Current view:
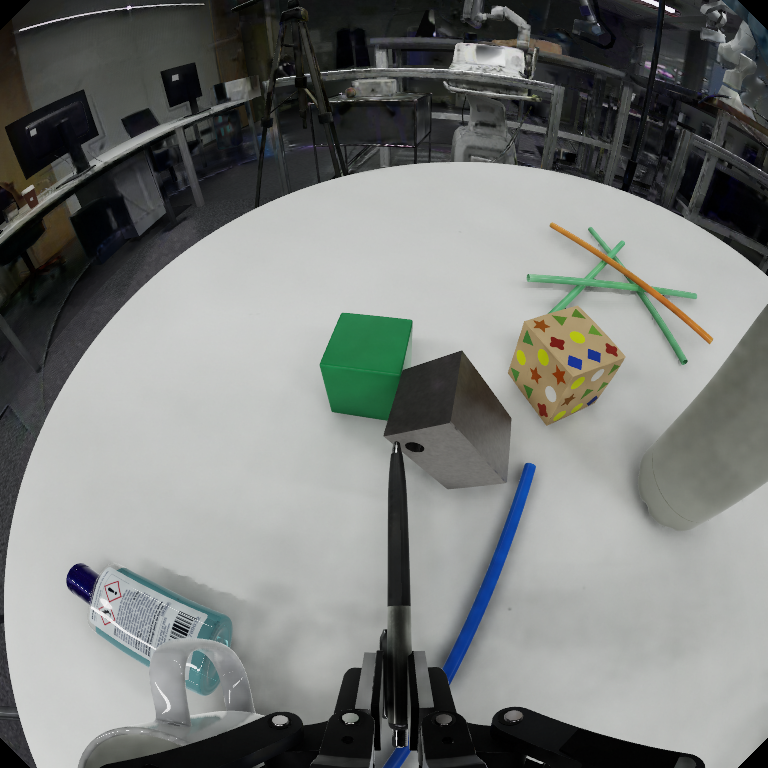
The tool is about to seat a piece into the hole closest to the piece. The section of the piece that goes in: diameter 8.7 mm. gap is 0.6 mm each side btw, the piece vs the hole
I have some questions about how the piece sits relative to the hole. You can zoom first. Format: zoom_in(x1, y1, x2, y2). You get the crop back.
zoom_in(330, 380, 450, 500)
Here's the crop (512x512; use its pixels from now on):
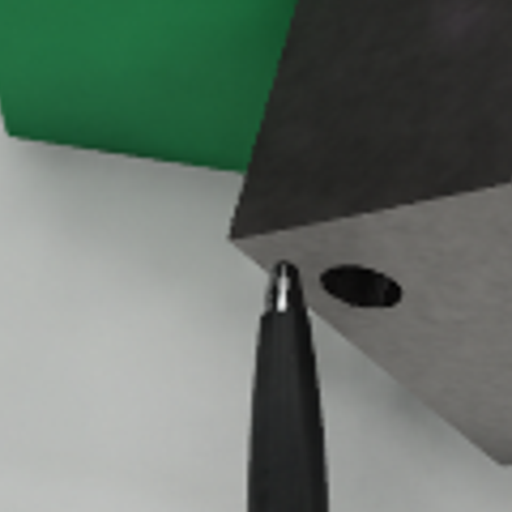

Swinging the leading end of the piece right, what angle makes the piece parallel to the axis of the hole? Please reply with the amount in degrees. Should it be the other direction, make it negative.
14.0

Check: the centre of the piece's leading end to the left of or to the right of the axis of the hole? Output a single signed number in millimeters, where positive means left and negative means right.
9.3

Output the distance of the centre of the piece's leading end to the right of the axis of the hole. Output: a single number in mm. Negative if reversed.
-9.3

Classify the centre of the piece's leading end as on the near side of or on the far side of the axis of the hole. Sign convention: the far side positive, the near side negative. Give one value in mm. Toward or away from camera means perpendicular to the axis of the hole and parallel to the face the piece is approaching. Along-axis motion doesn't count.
-6.4

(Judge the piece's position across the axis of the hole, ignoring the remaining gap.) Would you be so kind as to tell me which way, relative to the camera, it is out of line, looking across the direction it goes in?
Toward the camera

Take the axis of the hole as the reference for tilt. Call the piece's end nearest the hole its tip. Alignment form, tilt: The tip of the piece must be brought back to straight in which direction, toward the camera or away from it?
The tip must be brought back 4.6° toward the camera.

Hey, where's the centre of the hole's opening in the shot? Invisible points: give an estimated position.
(361, 287)

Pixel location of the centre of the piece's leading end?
(283, 267)

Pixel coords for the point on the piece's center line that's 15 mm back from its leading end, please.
(285, 384)

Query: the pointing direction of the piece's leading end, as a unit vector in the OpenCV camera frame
[0.00, -0.75, 0.66]

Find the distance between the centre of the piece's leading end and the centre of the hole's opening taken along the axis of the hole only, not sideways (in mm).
3.4

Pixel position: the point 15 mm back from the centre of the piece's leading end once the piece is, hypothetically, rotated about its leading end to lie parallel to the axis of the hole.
(251, 384)

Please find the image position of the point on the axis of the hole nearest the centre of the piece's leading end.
(355, 312)

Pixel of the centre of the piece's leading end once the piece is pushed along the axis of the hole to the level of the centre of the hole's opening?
(290, 242)
